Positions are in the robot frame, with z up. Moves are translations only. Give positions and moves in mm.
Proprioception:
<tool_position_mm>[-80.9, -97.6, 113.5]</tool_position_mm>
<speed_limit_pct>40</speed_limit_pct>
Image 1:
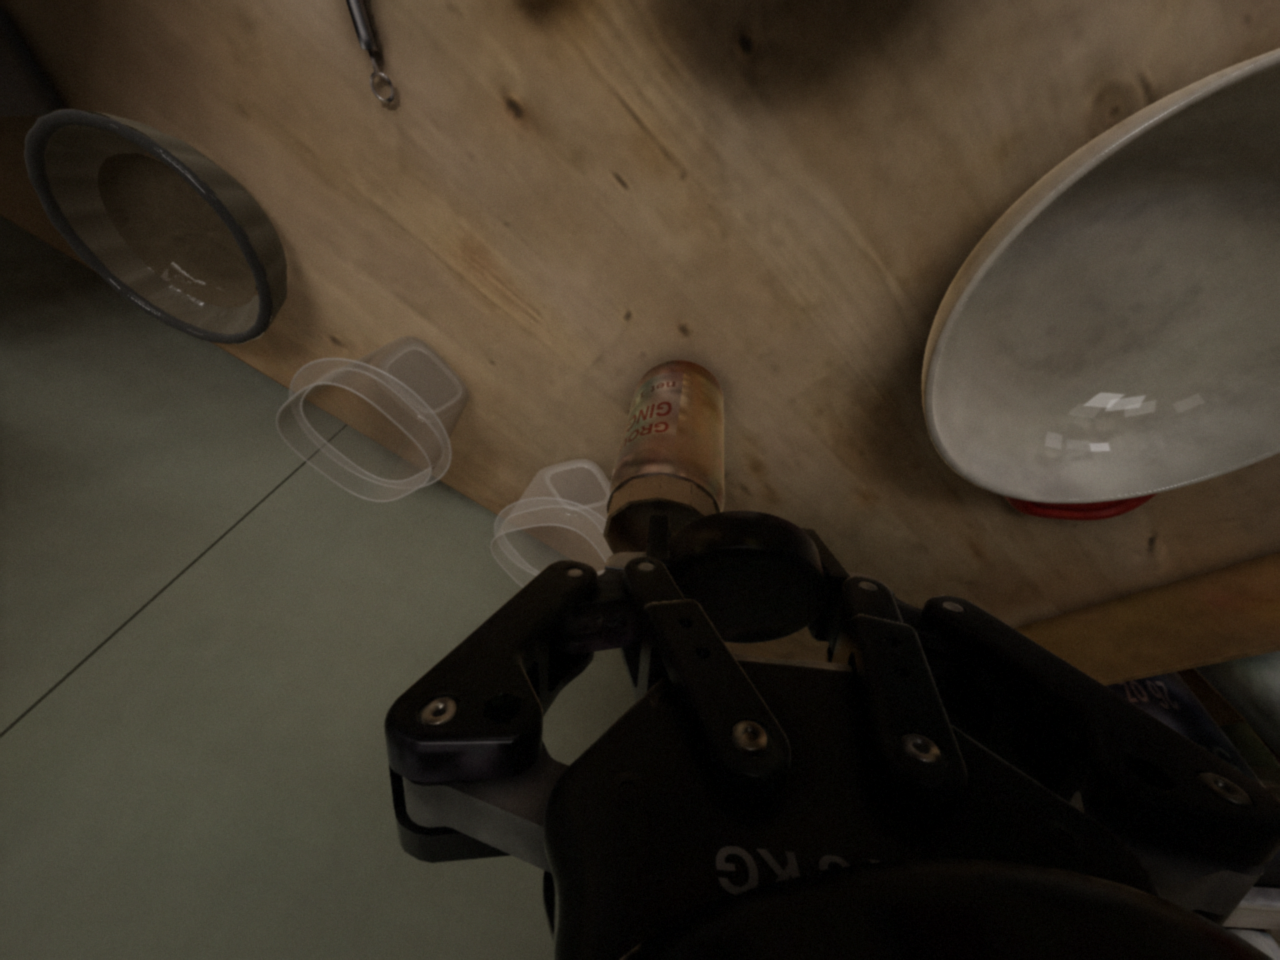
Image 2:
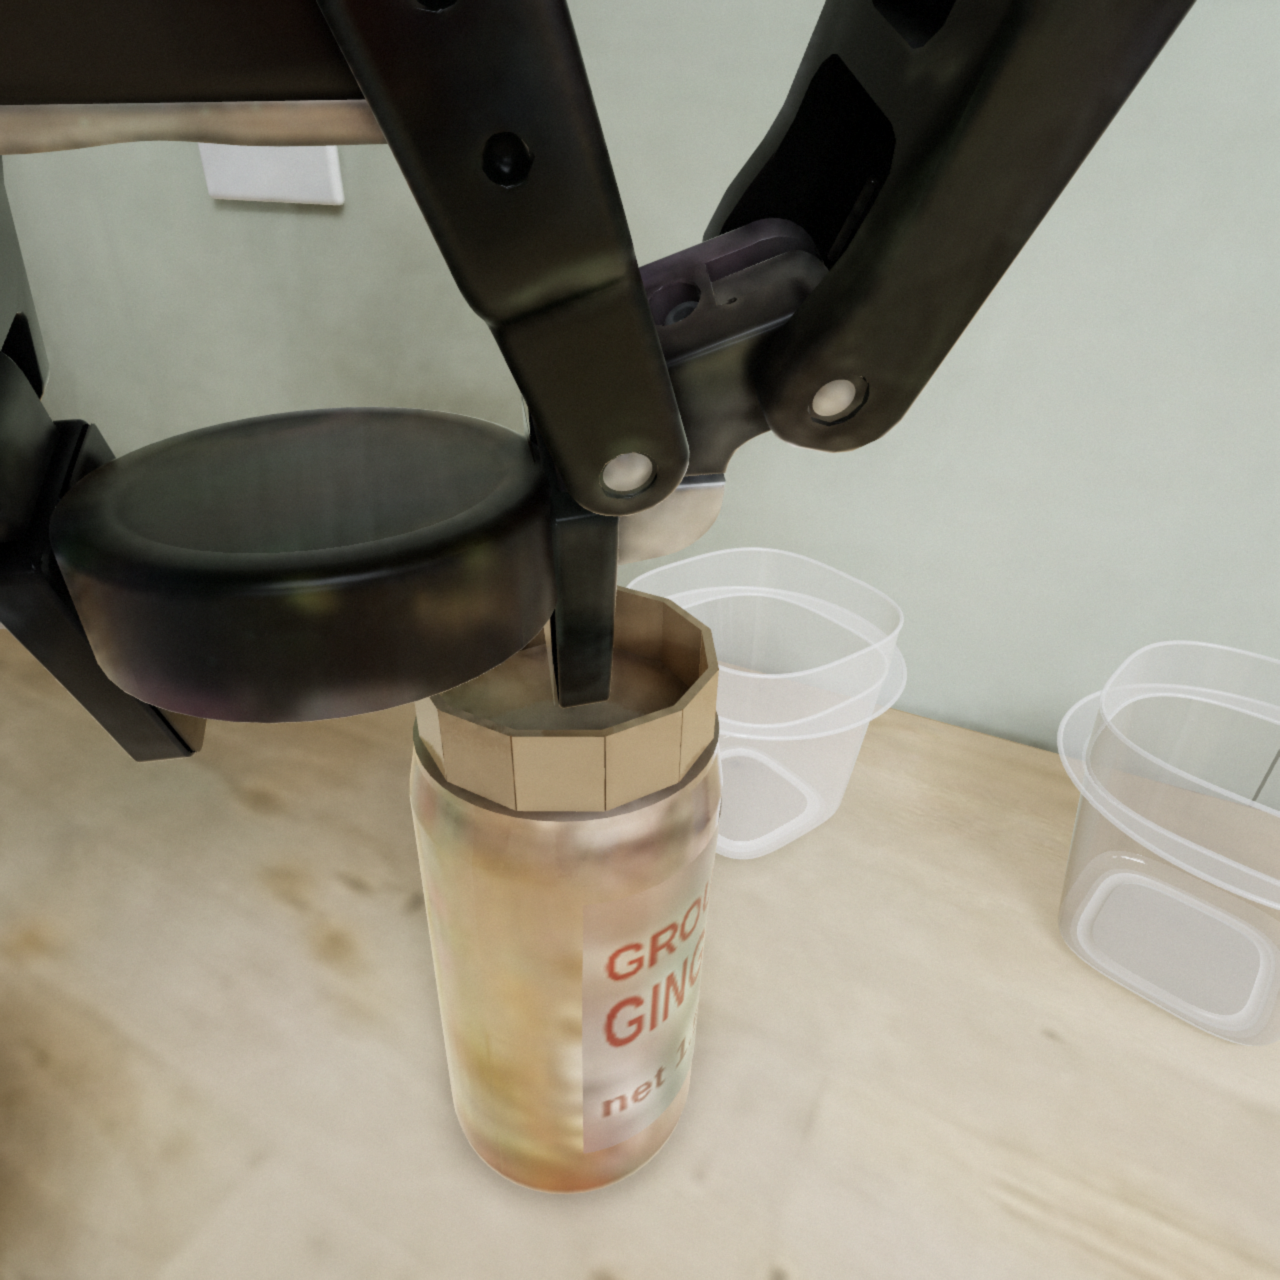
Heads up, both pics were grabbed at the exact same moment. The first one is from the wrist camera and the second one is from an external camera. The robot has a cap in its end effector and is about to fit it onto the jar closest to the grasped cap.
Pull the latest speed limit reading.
40%

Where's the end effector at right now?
[-80.9, -97.6, 113.5]

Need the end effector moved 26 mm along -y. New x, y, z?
[-80.9, -123.6, 113.5]

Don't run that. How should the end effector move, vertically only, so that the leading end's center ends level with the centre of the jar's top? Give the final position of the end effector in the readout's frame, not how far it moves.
[-80.9, -97.6, 97.6]
